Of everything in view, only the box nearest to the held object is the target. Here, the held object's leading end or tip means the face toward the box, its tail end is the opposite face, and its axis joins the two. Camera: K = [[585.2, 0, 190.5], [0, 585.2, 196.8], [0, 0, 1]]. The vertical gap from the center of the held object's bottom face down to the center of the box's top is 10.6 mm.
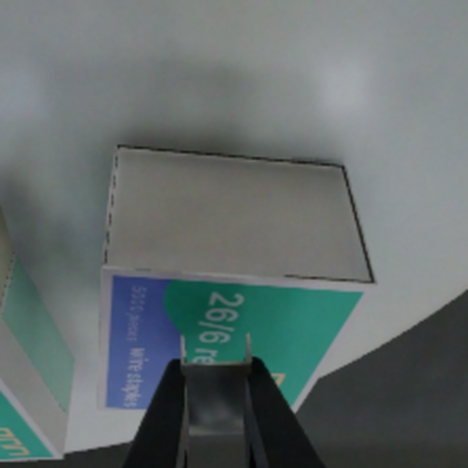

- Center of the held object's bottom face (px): (215, 374)
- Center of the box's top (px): (215, 358)
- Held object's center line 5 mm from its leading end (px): (216, 398)
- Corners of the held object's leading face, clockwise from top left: (180, 335), (249, 333), (243, 406), (186, 407)
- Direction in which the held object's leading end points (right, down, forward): [-0.01, -0.72, 0.70]
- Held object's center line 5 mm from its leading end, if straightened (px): (216, 398)
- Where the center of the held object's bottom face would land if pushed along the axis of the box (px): (213, 326)

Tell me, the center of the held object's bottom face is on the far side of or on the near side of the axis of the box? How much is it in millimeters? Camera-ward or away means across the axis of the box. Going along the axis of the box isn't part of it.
14 mm to the near side

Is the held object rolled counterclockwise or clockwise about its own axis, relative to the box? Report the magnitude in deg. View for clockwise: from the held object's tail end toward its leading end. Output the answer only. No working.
9° counterclockwise
